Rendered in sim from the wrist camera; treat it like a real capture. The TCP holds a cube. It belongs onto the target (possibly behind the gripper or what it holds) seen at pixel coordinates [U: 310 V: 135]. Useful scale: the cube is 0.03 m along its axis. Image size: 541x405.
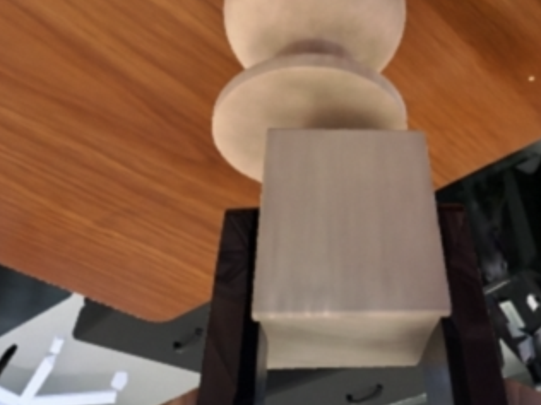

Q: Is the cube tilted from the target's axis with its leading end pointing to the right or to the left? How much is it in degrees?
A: 0 degrees

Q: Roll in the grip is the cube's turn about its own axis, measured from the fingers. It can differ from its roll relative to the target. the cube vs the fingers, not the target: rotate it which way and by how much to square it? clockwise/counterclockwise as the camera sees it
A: counterclockwise, 3°

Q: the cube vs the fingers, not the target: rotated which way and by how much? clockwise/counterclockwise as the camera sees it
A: clockwise, 3°

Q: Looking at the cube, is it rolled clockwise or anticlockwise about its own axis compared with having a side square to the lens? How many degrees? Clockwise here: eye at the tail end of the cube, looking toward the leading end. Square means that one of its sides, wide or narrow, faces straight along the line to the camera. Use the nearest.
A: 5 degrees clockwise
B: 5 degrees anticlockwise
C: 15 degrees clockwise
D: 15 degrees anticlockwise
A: A

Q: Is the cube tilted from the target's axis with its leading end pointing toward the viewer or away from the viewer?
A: Toward

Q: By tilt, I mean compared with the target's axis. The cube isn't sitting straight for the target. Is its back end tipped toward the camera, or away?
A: Away

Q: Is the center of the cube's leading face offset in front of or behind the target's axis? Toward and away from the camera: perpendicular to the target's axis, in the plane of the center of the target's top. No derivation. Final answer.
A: In front

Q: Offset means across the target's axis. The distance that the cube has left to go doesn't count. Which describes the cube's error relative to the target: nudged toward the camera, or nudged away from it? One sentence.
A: It's nudged toward the camera.
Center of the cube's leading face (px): [340, 167]
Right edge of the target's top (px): [407, 135]
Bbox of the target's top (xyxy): [210, 67, 406, 191]
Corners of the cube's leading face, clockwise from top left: [266, 124], [425, 129], [400, 201], [266, 200]
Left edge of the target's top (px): [211, 135]
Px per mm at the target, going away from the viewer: 3.0
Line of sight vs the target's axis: 52 degrees
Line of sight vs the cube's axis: 62 degrees
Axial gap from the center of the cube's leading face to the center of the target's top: 9.4 mm
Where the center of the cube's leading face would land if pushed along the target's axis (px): [339, 127]
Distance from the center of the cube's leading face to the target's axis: 6.6 mm
